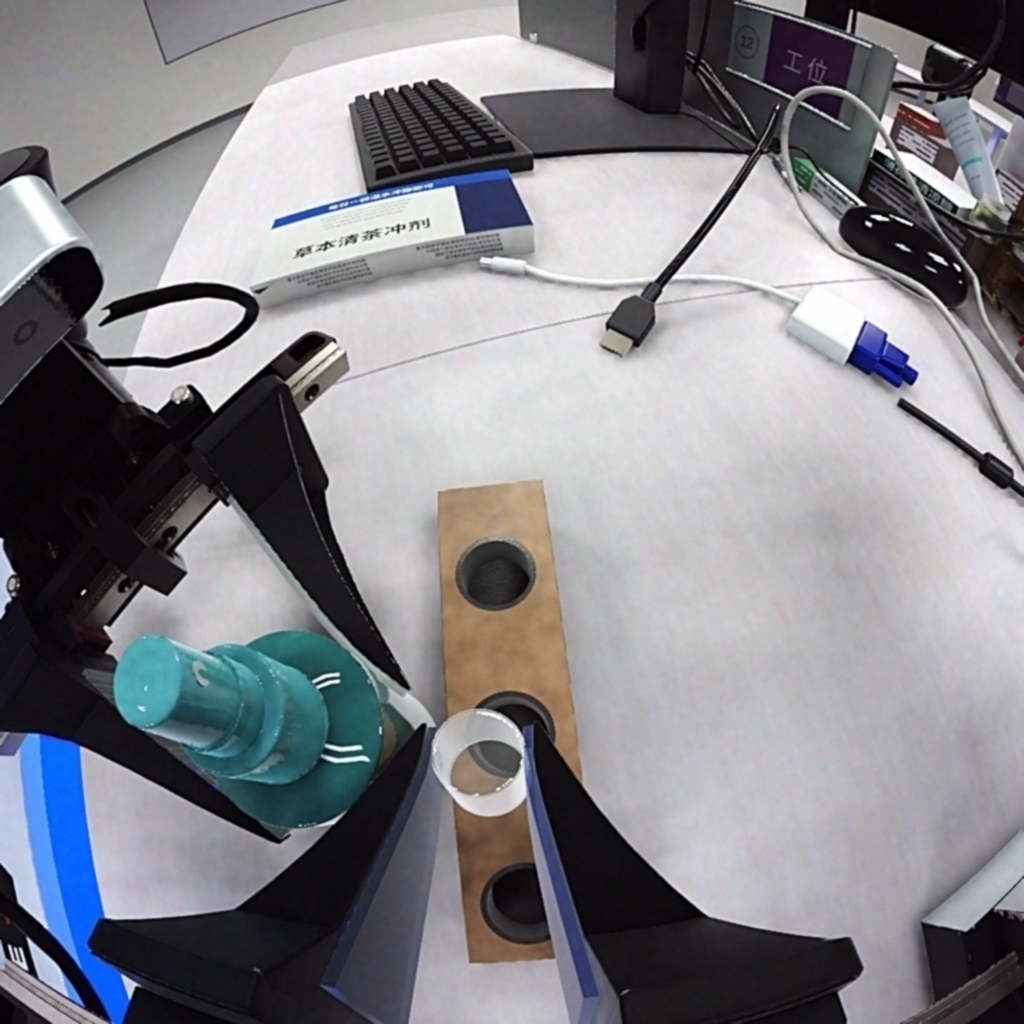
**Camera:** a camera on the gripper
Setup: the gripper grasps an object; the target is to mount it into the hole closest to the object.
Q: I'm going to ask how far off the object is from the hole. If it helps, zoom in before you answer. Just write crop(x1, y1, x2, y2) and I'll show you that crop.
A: crop(330, 660, 630, 960)
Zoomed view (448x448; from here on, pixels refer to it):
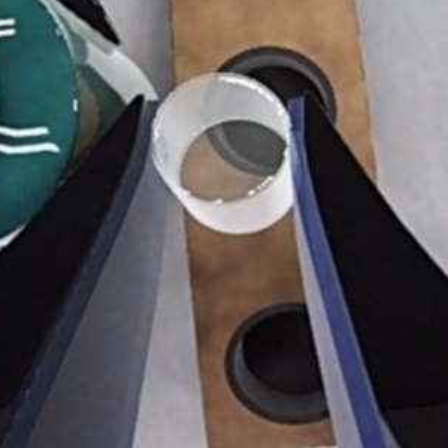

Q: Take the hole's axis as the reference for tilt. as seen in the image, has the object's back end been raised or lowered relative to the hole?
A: it's been raised.

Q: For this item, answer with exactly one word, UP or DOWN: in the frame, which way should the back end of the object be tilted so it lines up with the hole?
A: DOWN

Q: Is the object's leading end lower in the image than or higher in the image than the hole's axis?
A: lower

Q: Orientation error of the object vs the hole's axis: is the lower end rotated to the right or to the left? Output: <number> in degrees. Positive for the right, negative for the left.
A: -0.1
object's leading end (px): (238, 173)
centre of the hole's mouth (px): (269, 111)
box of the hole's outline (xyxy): [210, 54, 327, 167]
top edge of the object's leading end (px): (239, 115)
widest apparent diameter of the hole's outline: 117 px
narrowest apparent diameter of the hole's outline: 112 px
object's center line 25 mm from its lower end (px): (220, 137)
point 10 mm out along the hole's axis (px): (265, 106)
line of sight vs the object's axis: 12.9°
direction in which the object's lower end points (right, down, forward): [0.06, 0.66, 0.75]

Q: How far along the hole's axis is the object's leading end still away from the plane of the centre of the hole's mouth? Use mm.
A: Hard to tell when looking along the axis: about 4 to 19 mm. A side view would help.
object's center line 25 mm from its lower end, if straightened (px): (218, 175)
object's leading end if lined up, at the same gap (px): (263, 104)
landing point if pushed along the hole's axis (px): (246, 173)
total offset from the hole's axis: 12.5 mm
